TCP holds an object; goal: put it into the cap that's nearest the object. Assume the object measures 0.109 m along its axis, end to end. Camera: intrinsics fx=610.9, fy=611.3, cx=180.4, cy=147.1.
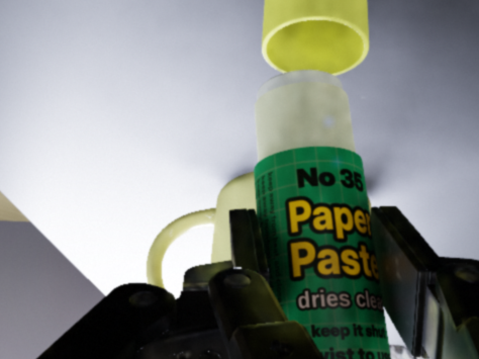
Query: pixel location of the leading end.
[299, 89]
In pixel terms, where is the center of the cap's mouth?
[314, 49]
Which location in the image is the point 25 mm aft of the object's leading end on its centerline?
[307, 168]
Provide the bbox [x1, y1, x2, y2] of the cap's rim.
[266, 19, 364, 76]
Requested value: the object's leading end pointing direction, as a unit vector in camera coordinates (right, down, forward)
[-0.02, -0.92, 0.40]
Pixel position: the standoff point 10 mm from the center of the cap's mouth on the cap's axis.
[314, 79]
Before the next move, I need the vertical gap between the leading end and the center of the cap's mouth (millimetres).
9.0
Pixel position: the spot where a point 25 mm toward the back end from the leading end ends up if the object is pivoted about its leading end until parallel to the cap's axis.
[297, 166]
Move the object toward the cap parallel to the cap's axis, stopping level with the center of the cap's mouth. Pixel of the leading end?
[299, 64]
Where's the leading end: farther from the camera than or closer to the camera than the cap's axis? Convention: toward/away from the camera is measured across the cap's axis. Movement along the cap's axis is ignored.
Farther
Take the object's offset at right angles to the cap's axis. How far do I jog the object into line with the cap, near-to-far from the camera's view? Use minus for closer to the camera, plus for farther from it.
-7.3 mm
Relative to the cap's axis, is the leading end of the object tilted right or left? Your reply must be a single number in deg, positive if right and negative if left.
-6
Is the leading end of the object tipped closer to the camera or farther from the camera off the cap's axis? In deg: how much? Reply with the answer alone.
4 deg closer
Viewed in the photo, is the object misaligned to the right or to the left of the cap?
Left
